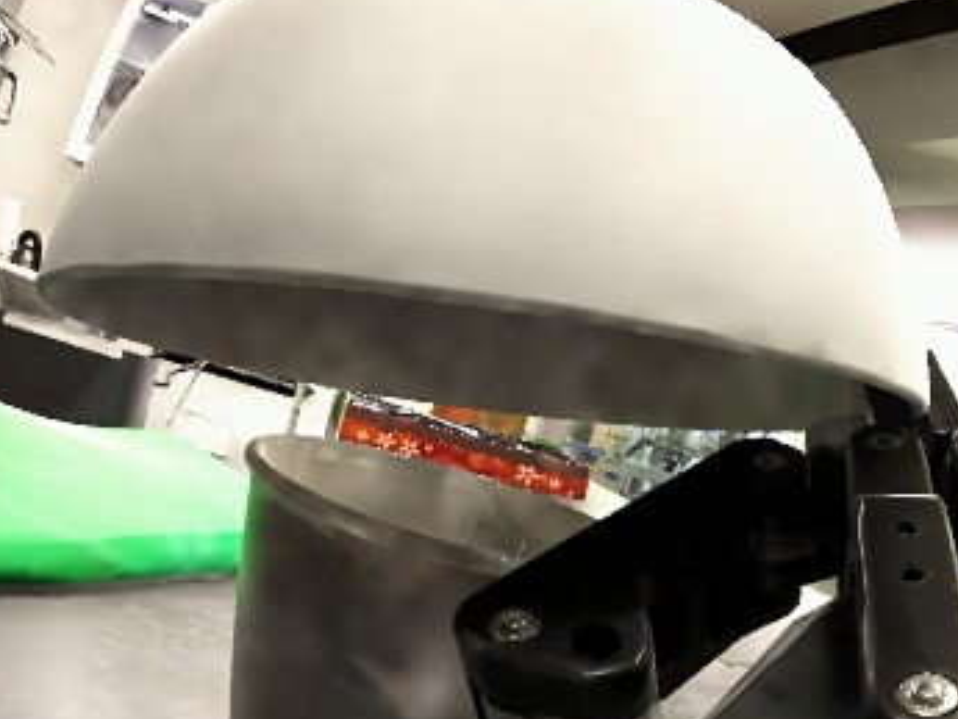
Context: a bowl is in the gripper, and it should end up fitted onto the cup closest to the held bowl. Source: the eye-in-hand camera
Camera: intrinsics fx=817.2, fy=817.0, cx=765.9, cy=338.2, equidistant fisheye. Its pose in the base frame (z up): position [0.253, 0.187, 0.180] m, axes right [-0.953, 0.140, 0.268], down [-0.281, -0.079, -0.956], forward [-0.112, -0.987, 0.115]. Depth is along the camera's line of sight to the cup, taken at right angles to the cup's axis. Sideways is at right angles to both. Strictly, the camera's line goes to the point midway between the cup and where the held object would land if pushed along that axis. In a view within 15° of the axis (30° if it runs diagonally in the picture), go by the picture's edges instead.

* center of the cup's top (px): [448, 495]
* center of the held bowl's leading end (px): [477, 385]
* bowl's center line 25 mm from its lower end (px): [494, 262]
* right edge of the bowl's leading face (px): [869, 431]
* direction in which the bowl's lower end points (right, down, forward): [-0.08, 0.98, -0.18]
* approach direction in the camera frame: [-0.27, 0.96, -0.11]
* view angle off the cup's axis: 80 deg
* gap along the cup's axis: 25 mm
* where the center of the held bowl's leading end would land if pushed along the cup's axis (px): [444, 508]
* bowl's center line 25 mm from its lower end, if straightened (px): [514, 264]
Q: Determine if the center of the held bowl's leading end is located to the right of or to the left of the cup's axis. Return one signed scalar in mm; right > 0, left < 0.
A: 0
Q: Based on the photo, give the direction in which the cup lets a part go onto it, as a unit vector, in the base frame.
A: [0.00, 0.00, -1.00]
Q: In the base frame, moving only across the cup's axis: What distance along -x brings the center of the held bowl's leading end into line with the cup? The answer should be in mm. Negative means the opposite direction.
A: -3
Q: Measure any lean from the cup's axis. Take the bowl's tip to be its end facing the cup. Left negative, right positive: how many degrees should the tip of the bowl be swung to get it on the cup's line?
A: -9°
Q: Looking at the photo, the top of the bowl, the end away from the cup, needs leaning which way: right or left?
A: right
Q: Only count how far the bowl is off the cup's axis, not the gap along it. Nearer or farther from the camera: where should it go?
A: farther
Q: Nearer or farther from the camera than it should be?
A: nearer
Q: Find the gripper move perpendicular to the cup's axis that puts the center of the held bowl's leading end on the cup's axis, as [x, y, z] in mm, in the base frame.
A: [3.3, -15.8, 0.0]
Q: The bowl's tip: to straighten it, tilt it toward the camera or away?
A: Away, by 7°.
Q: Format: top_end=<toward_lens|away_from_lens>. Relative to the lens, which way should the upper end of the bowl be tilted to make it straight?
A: top_end=toward_lens
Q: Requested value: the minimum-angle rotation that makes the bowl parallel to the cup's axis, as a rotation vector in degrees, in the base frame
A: [-5, -10, 0]
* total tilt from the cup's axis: 12 deg
